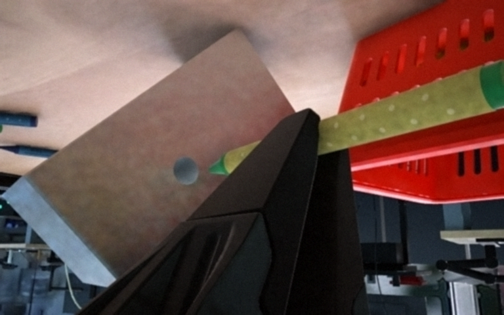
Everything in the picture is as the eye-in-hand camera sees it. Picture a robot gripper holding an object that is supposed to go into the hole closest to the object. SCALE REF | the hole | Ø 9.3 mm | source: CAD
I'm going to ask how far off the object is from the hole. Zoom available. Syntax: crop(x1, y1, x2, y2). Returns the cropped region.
crop(150, 120, 250, 220)
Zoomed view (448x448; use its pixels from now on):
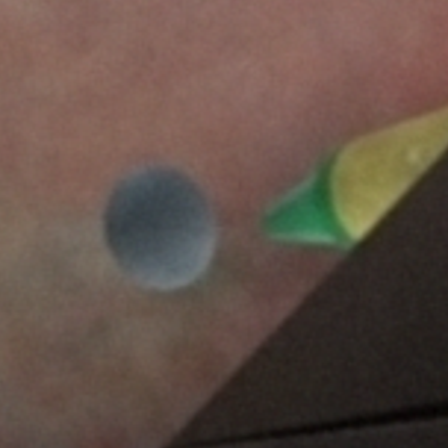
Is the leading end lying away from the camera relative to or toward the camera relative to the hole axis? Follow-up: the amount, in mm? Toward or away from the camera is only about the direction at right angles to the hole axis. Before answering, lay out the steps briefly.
Leading end at (271, 224), hole at (161, 226)
Gap along the axis ≈ 3.6 mm
Pushed straight in, it lands at (246, 232)
Its miss has a component of 79.8 px away from the camera
Scale that way ≈ 11.58 px/mm
Offset = 79.8 / 11.58 = 6.9 mm
Final answer: 6.9 mm away
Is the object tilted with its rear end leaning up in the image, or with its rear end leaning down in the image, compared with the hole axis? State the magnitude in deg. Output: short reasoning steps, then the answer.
Leading end at (271, 224)
10 mm back along its center line: (346, 202)
If it were straight, that would be at (345, 201)
The difference has a component of 1.2 px down in the image
At about 14.2 px/mm, that's 1.2 / 14.2 = 0.1 mm
Its rear end leans asin(0.1 / 10) = 1° that way, so its leading end points up in the image
Final answer: 1° down
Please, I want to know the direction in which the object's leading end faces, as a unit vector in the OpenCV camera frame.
[-0.61, 0.18, 0.77]
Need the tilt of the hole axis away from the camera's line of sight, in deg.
29
